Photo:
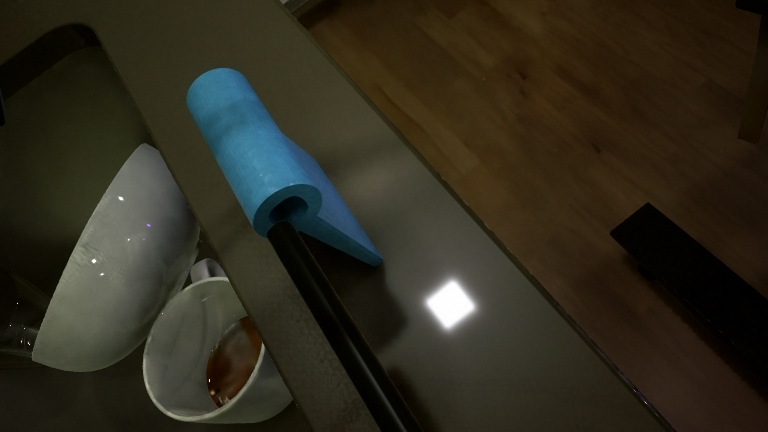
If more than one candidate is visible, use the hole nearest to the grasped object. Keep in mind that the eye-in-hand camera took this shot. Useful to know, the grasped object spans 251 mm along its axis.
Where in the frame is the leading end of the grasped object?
[278, 229]
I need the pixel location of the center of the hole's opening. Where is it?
[288, 212]
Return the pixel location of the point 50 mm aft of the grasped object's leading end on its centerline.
[362, 366]
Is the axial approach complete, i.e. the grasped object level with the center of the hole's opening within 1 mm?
no
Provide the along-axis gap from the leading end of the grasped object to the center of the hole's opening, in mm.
8.7 mm
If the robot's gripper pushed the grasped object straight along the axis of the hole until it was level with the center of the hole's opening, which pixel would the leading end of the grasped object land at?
[267, 208]
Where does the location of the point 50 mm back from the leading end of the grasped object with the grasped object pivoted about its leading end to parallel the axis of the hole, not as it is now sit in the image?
[362, 373]
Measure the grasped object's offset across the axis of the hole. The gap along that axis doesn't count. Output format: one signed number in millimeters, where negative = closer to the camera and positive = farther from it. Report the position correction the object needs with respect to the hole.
6.6
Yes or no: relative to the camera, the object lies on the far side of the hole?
No
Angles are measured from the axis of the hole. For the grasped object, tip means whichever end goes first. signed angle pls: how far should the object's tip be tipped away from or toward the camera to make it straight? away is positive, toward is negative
-3°
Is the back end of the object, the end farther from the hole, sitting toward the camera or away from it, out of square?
Toward the camera
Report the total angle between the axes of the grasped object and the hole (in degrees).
4°
